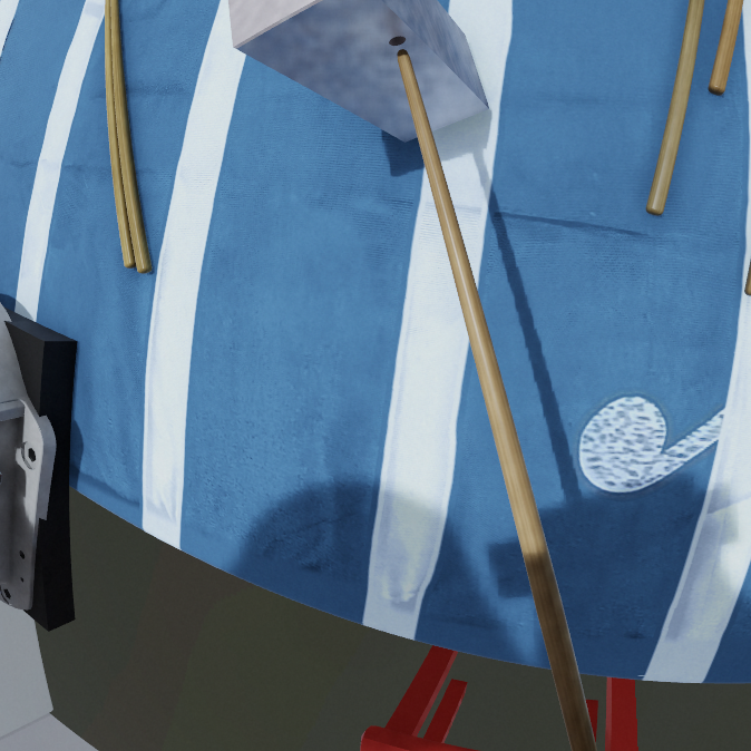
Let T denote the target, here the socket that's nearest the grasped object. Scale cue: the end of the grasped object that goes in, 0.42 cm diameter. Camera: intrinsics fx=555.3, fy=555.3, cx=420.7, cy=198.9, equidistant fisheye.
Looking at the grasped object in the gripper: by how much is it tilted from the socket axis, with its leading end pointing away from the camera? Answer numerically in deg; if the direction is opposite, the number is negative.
1

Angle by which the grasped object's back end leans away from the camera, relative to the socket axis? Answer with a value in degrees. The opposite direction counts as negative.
-1

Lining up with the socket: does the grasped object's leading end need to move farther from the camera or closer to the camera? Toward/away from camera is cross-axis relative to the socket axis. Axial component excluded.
Closer

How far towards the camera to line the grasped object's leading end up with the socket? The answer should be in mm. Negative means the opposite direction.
3

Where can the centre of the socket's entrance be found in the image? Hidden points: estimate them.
(397, 41)

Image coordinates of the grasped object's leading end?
(401, 50)

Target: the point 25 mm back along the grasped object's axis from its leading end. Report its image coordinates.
(422, 124)

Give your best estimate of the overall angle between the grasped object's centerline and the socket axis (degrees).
1
